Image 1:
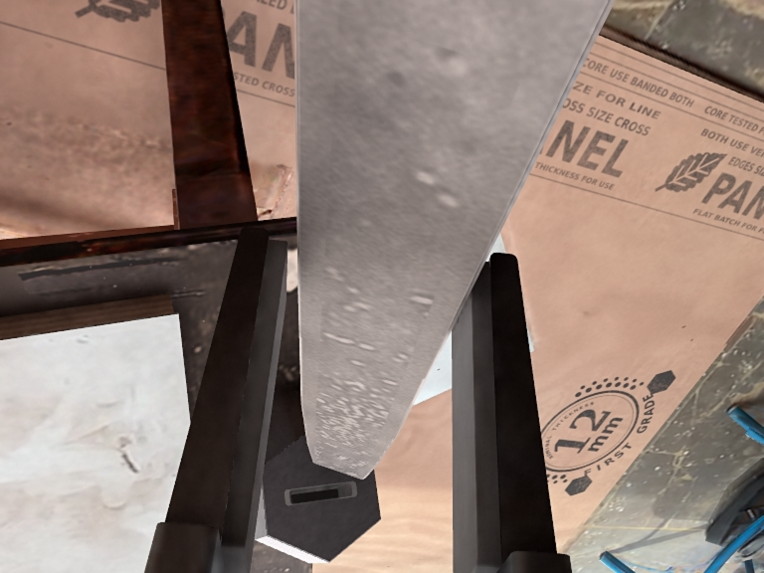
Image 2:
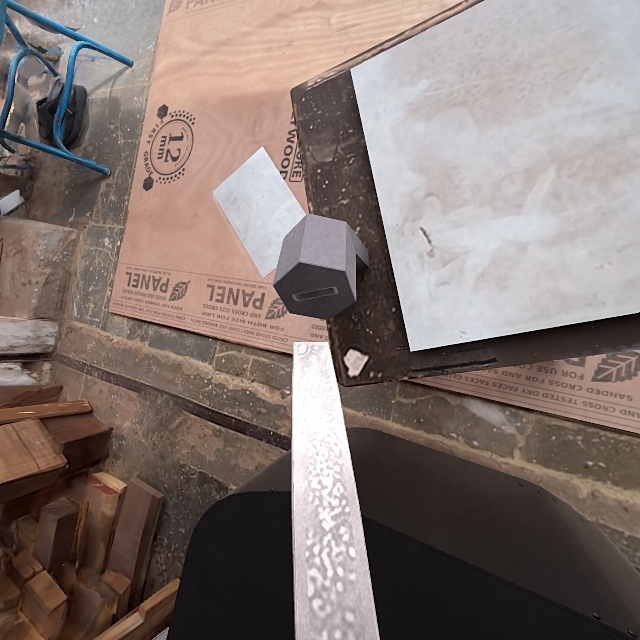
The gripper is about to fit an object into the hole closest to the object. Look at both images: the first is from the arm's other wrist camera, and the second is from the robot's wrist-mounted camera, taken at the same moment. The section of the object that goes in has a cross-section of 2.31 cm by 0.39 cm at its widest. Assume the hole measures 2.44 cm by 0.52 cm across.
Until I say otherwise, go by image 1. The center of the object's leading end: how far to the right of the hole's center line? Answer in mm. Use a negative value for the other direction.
+0.8
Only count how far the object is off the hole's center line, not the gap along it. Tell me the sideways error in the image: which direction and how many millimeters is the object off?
Right, 0.8 mm
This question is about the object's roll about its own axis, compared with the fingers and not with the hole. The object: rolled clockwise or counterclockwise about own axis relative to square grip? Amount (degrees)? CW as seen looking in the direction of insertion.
Clockwise, 14°
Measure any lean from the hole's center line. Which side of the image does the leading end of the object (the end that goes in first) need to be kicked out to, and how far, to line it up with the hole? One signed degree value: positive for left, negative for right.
9°
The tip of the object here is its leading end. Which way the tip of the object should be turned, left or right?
It should be turned to the left.
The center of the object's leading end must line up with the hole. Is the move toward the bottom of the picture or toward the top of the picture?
Down
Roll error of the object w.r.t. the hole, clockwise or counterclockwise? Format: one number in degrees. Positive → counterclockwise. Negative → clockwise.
-27
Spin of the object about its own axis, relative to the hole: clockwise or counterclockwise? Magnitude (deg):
Clockwise, 27°
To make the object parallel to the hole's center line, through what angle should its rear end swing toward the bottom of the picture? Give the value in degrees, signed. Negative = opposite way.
+4
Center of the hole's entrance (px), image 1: (321, 493)
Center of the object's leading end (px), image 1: (339, 467)
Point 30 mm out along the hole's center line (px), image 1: (335, 486)
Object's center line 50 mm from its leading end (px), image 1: (345, 437)
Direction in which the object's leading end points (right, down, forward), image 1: [-0.08, 0.38, 0.92]
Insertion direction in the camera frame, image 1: [-0.24, 0.31, 0.92]
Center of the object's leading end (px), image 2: (310, 343)
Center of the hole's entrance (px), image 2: (314, 294)
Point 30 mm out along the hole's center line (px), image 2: (310, 333)
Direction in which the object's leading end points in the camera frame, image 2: [-0.10, -0.79, 0.61]
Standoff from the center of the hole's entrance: 31.8 mm
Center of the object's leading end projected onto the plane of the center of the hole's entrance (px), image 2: (315, 301)
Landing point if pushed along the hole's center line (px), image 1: (323, 476)
